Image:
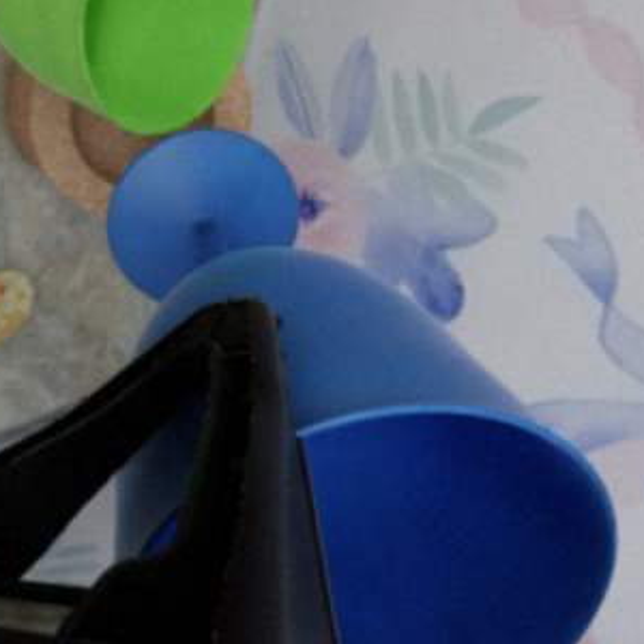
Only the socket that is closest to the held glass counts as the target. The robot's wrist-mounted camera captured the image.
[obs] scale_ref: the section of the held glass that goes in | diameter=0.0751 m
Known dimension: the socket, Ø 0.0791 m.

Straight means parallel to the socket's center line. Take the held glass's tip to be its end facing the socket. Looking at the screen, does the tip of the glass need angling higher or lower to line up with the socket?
Lower
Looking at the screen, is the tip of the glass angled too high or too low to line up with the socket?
Too high
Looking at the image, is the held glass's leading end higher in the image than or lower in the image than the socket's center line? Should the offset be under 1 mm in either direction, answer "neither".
lower
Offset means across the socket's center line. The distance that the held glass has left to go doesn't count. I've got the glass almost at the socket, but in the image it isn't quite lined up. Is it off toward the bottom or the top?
bottom
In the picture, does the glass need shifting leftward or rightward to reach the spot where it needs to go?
It needs shifting leftward.
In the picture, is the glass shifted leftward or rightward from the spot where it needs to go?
It's shifted rightward.
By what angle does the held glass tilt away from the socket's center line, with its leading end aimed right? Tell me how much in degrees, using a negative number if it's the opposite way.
2
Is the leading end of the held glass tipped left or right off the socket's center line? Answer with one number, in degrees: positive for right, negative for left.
2
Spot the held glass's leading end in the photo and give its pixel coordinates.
(204, 222)
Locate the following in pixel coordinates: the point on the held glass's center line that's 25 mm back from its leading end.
(216, 249)
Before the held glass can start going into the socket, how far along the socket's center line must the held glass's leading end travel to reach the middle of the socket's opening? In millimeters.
Hard to tell when looking along the axis: probably 103 to 140 mm. A side view would help.
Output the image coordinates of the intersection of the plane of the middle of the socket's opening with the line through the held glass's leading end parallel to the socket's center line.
(161, 149)
